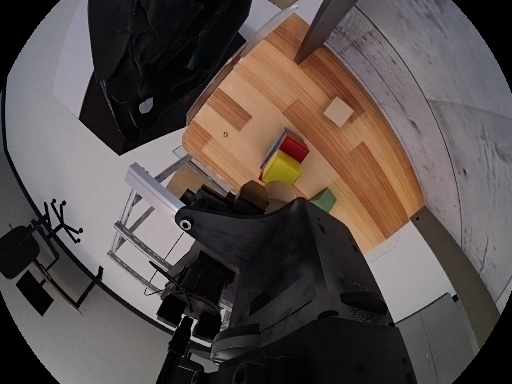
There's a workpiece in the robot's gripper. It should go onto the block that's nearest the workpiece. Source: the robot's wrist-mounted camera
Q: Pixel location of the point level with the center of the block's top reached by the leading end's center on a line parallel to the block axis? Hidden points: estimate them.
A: (278, 179)
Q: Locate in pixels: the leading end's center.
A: (277, 196)
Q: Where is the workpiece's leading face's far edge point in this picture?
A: (276, 211)
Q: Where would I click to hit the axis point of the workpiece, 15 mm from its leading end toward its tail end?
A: (276, 206)
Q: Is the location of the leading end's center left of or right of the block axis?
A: Left
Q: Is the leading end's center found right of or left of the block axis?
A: Left
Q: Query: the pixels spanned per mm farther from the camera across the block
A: 1.0
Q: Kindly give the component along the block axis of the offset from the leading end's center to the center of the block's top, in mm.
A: 34 mm
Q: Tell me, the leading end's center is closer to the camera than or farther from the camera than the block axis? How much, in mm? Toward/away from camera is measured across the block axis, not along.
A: Farther, 3 mm
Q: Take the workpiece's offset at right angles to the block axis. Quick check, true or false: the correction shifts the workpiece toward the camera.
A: True
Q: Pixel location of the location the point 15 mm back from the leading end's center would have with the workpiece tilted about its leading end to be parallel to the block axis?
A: (276, 206)
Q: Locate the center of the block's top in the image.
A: (281, 176)
